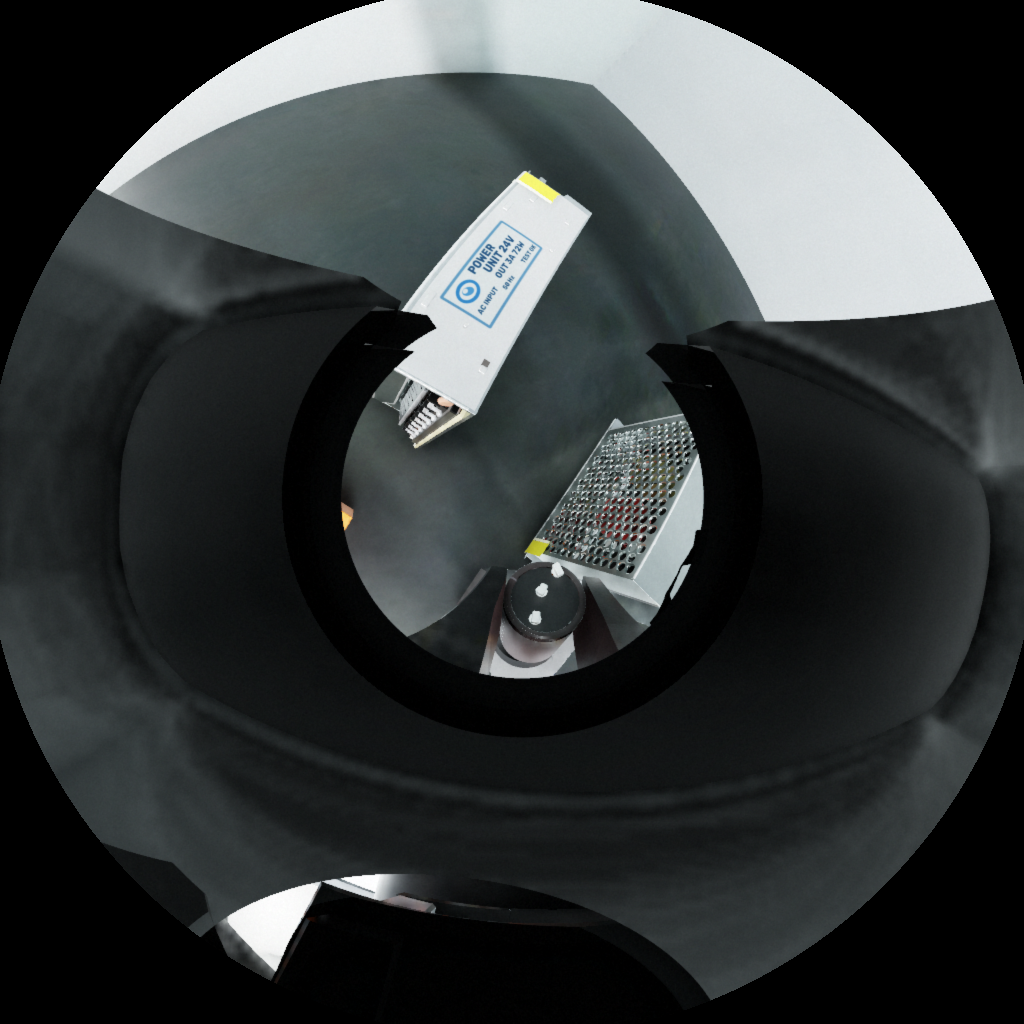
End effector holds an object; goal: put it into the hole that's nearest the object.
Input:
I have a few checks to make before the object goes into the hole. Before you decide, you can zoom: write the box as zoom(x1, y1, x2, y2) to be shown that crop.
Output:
zoom(430, 520, 660, 750)
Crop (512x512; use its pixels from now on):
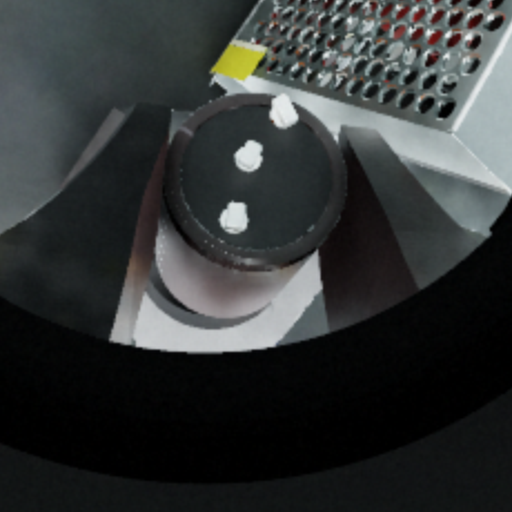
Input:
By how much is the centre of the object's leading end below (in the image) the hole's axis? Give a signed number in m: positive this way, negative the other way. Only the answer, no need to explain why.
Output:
-0.0025
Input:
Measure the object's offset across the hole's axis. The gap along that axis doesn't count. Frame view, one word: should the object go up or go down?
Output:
down
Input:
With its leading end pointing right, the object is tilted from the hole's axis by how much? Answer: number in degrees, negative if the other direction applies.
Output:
-5
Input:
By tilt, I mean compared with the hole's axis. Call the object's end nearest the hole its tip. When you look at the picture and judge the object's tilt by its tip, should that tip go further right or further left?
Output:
The tip should go further right.
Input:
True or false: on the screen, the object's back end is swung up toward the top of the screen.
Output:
True
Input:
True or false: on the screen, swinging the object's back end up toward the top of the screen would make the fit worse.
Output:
True
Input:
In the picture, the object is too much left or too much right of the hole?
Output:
Too much right
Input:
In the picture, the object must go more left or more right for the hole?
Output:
More left
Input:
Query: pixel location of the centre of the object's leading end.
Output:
(224, 252)
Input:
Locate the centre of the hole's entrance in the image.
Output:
(212, 256)
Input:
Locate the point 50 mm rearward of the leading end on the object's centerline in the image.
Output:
(257, 174)
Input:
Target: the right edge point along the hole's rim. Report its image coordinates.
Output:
(289, 255)
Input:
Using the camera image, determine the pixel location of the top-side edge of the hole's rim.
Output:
(212, 181)
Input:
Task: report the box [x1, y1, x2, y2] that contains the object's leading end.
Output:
[155, 188, 291, 318]
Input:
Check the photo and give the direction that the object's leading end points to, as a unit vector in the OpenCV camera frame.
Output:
[-0.05, 0.54, 0.84]
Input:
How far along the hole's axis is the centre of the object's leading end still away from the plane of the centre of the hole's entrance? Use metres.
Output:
Can't tell exactly from nearly end-on: probably 0.0010 to 0.0200 m. A look from the side would settle it.
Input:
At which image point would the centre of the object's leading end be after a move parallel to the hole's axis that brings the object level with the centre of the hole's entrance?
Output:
(223, 245)
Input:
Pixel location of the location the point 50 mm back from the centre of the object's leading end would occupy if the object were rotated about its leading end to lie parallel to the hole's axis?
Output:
(227, 318)
